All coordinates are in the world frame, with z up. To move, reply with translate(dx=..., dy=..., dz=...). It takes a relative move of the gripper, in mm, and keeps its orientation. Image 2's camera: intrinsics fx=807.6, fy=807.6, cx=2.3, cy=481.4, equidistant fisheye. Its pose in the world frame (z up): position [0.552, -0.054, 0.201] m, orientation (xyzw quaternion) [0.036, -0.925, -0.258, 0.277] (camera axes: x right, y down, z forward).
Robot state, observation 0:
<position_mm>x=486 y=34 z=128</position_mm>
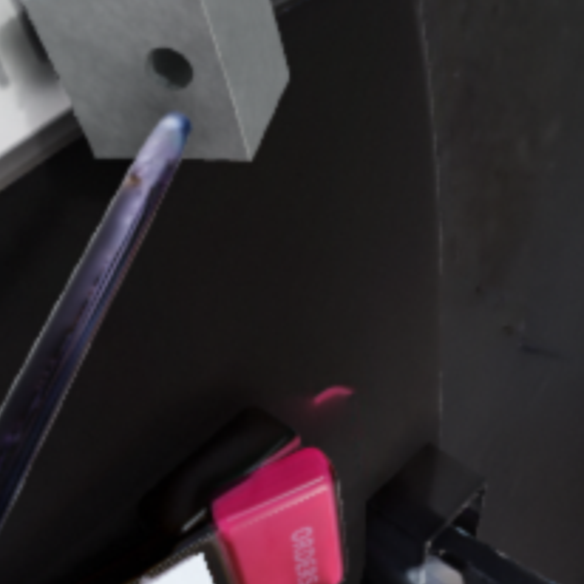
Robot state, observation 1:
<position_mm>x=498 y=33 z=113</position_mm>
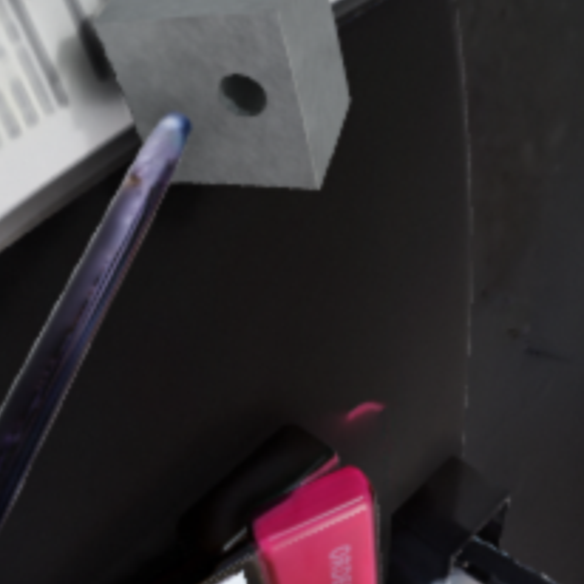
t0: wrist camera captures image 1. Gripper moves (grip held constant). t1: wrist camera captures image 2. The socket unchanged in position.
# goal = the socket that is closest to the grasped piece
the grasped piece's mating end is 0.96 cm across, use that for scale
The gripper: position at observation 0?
x=486 y=34 z=128
